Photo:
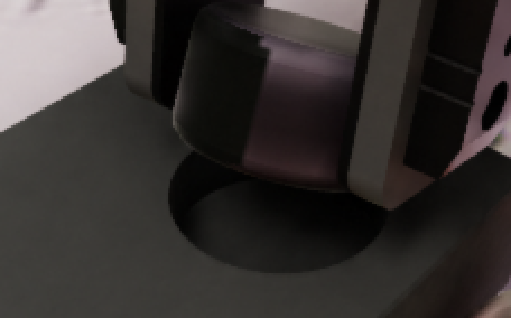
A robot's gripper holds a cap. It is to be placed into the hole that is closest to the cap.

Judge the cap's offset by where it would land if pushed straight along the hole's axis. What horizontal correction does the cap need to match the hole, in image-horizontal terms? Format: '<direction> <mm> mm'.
right 1 mm
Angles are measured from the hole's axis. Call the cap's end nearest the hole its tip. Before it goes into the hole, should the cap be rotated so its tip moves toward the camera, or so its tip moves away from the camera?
It should be rotated so its tip moves away from the camera.
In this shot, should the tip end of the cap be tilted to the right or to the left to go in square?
It should be tilted to the right.
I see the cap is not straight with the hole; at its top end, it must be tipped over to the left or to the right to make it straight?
It must be tipped to the left.
